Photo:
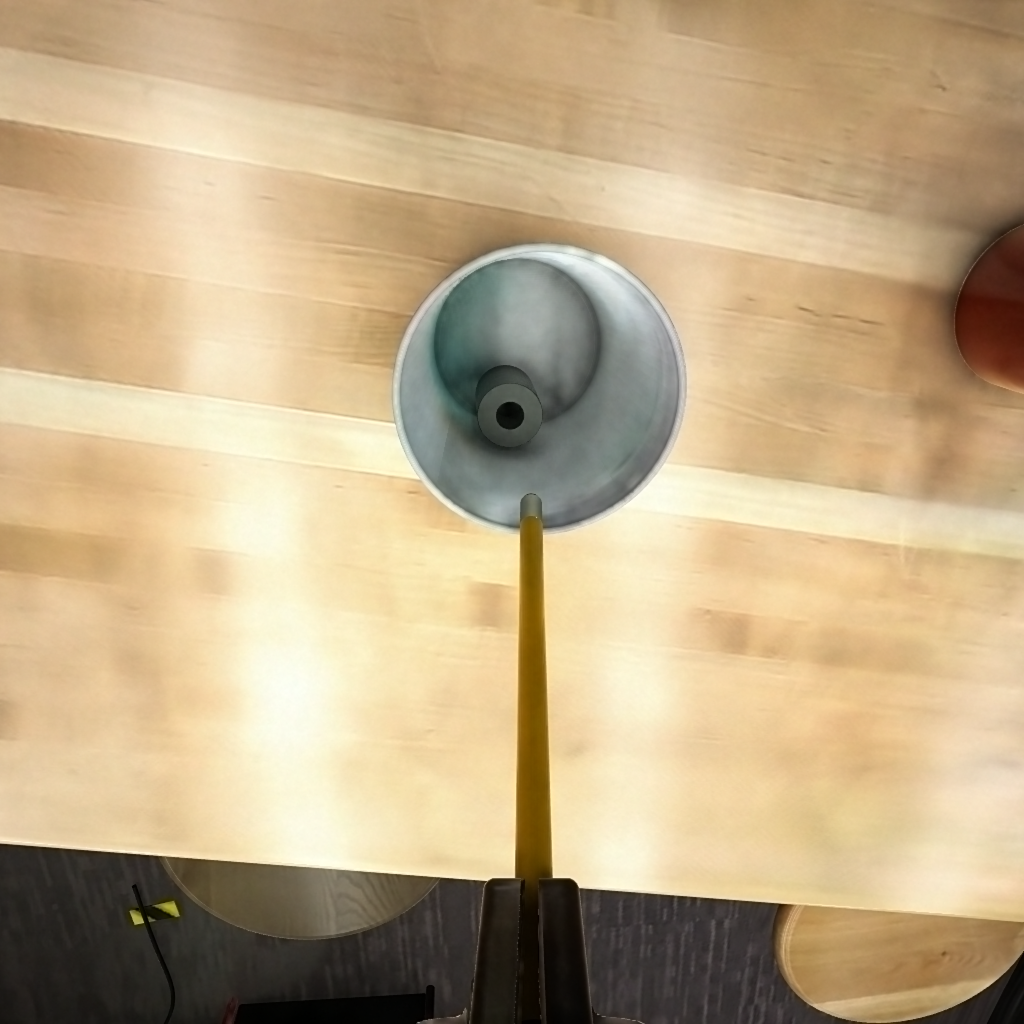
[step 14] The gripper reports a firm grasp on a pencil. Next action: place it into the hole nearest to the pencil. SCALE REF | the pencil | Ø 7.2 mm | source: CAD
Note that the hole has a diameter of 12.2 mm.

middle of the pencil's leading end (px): x=531, y=500
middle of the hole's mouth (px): x=510, y=415
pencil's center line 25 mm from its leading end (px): x=531, y=543
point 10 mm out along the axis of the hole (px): x=511, y=421
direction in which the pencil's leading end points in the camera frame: [0.02, -0.54, 0.84]
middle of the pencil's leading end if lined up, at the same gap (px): x=524, y=475
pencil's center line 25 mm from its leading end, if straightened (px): x=538, y=528
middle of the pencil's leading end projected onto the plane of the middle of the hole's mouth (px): x=514, y=435

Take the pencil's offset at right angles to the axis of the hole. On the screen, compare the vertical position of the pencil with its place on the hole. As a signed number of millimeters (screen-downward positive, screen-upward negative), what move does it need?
-8.6 mm

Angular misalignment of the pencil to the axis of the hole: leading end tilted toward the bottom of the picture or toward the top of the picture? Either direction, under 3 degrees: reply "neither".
up

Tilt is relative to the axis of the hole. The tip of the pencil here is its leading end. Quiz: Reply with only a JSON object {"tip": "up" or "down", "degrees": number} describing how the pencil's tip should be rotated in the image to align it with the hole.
{"tip": "down", "degrees": 12}

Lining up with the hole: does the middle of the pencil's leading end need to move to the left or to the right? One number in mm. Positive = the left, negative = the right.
2.1

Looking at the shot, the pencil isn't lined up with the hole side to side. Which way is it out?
Right

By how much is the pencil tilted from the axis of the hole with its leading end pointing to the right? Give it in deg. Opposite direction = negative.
4
